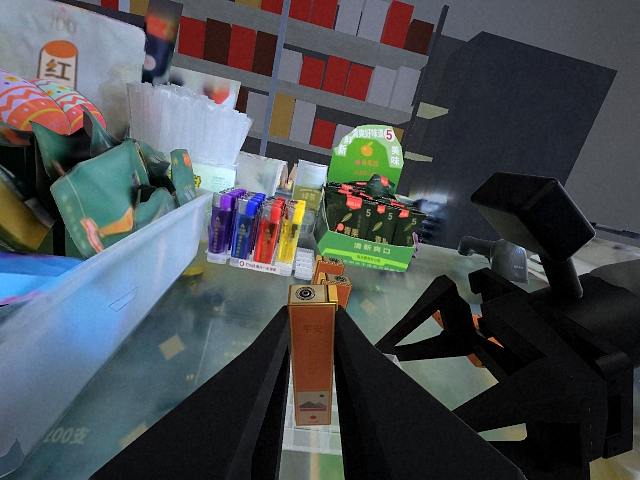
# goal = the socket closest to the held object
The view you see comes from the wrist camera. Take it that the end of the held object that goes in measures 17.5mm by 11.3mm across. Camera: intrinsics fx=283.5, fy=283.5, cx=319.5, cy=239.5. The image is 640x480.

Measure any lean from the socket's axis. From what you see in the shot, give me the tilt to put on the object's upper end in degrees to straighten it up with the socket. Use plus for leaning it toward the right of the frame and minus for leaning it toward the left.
9°
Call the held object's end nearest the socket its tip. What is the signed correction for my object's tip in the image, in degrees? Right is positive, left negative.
-9°
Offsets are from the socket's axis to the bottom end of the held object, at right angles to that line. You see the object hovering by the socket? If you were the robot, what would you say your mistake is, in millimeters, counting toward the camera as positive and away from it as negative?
+2 mm
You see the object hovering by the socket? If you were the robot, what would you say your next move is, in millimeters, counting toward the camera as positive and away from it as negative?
-2 mm
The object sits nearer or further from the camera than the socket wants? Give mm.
Nearer, 2 mm.
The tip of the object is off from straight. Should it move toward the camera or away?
toward
